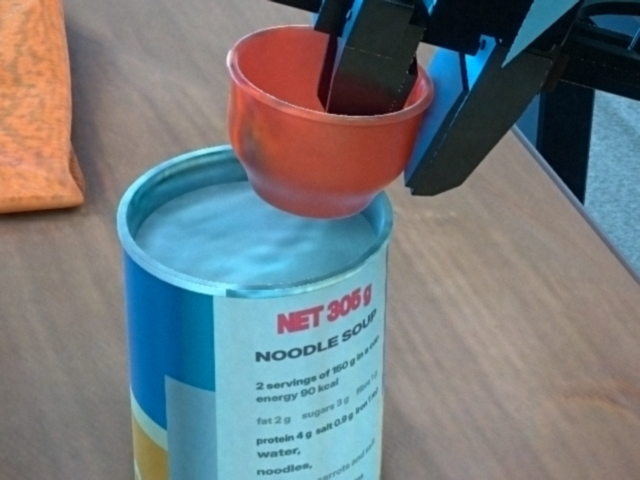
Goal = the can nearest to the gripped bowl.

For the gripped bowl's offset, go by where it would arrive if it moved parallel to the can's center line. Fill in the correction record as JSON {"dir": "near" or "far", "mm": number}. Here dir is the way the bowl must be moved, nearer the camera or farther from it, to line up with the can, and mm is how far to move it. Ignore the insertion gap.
{"dir": "near", "mm": 3.2}

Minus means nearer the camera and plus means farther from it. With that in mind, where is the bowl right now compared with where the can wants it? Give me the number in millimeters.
+3.2 mm

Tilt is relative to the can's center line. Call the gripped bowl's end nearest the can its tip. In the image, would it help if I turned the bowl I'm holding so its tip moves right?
Yes

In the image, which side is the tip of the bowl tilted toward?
Left

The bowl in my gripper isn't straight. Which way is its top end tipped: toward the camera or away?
Away from the camera.
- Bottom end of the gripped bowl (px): (309, 192)
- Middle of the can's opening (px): (255, 211)
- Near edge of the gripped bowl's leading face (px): (310, 223)
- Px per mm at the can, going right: 4.3
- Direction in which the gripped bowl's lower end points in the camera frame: [-0.16, 0.85, 0.50]
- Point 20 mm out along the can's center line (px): (254, 136)
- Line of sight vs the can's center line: 58 degrees
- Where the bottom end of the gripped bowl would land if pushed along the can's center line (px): (309, 204)
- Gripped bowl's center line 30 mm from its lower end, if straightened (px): (310, 78)
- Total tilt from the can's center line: 9 degrees
